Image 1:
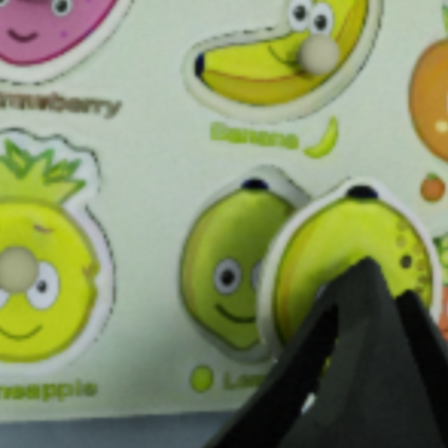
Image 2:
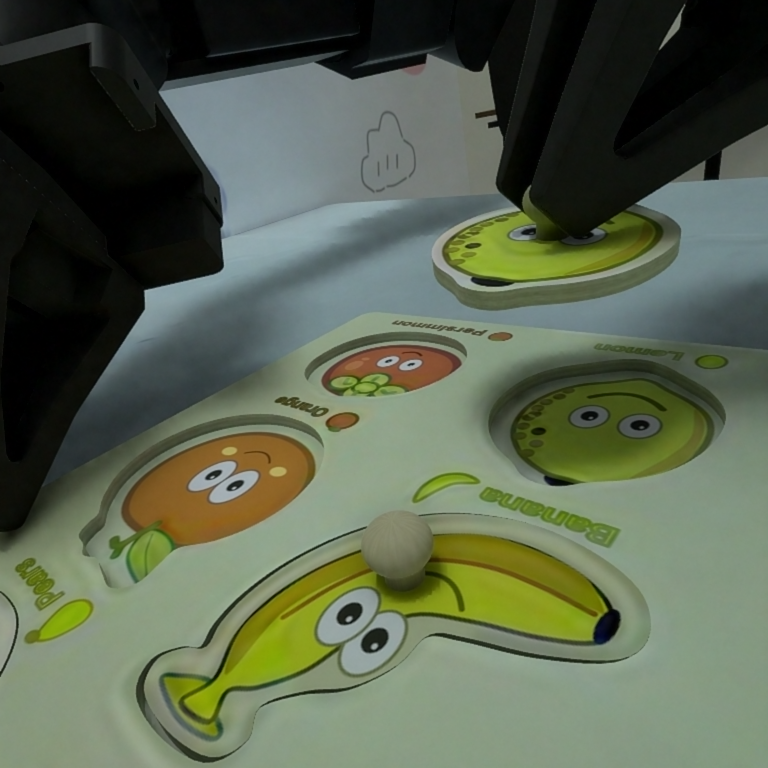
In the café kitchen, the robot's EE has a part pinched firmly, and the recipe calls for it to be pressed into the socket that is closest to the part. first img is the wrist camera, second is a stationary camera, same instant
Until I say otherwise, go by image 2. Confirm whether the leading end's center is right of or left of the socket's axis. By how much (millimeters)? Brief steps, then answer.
Leading end at [549, 252], socket at [598, 412]
Gap along the axis ≈ 37.7 mm
Pushed straight in, it lands at [559, 404]
Its miss has a component of 37.8 px left
Scale that way ≈ 4.45 px/mm
Offset = 37.8 / 4.45 = 8.5 mm
Answer: Left, 8.5 mm
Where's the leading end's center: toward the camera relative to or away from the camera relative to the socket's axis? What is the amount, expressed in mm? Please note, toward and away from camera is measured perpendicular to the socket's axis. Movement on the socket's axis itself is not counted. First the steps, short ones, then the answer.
Image 2: leading end at [549, 252], socket at [598, 412]
Image 1: leading end at [350, 295], socket at [258, 268]
Let g be the gap along the axis, d the offset away from image 2's camera, and s the offset to the right in image 2
s ≈ -8.5 mm
In image 2 it looks 34.4 mm out along the axis: 0.86 g + 0.51 d + 0.02 s = 34.4
In image 1 it looks -3.3 mm across the axis (down is positive): 0.69 d + 0.72 s = -3.3
Solving: g = 37.8 mm, d = 4.1 mm
Answer: Away, 4.1 mm
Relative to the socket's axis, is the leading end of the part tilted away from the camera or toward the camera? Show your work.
Leading end at [549, 252]
10 mm back along its center line: [549, 206]
If it were straight, that would be at [545, 205]
The difference has a component of 0.9 px toward the camera
At about 0.96 px/mm, that's 0.9 / 0.96 = 0.9 mm
Its tail end leans asin(0.9 / 10) = 5° that way, so its leading end points away from the camera
Answer: Away
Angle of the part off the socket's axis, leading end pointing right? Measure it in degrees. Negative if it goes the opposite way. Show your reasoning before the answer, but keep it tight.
Leading end at [549, 252]
10 mm back along its center line: [549, 206]
If it were straight, that would be at [545, 205]
The difference has a component of 3.6 px right
At about 5.1 px/mm, that's 3.6 / 5.1 = 0.7 mm
Its tail end leans asin(0.7 / 10) = 4° that way, so its leading end points left
Answer: -4
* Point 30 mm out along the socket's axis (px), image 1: [302, 288]
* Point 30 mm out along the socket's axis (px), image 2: [593, 289]
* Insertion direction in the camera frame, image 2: [0.20, 0.88, 0.43]
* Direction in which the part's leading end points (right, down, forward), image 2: [0.15, 0.84, 0.52]
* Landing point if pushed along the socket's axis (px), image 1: [288, 269]
